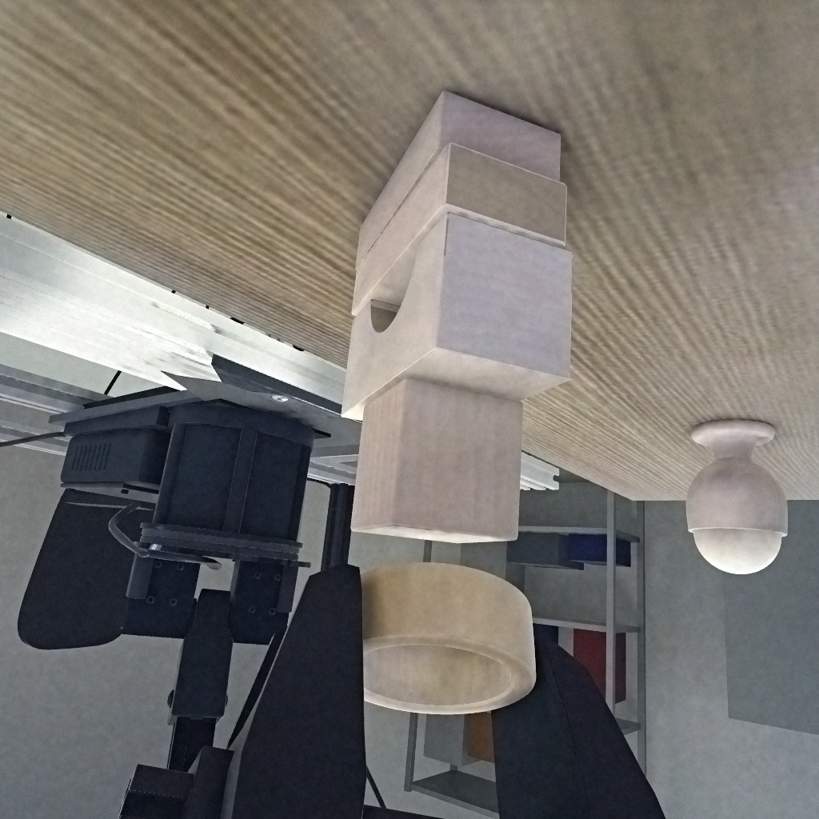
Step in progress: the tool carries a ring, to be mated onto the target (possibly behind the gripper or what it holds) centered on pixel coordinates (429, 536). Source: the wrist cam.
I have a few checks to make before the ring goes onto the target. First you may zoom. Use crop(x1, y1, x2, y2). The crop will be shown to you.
crop(250, 400, 590, 740)
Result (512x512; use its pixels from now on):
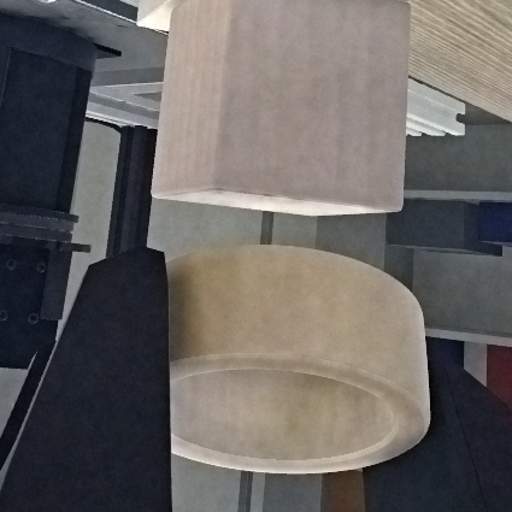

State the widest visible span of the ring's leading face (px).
292

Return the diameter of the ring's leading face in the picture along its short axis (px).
133

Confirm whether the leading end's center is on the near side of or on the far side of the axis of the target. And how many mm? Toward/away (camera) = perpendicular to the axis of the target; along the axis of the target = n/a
Hard to tell from this view: somewhere between 2.0 mm to the near side and 9.0 mm to the far side. I'd look again from closer, or from another side.

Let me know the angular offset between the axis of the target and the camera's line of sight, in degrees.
86

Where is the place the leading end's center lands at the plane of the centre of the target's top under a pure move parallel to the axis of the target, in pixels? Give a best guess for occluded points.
(284, 206)

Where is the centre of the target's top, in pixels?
(270, 205)

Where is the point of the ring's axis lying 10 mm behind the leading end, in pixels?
(272, 387)

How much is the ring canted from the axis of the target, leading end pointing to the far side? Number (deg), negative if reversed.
28

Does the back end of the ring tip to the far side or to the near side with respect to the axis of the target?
near side

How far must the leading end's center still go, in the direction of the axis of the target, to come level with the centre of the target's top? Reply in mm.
15.7 mm

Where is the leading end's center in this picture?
(275, 318)

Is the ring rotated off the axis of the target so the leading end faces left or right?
left
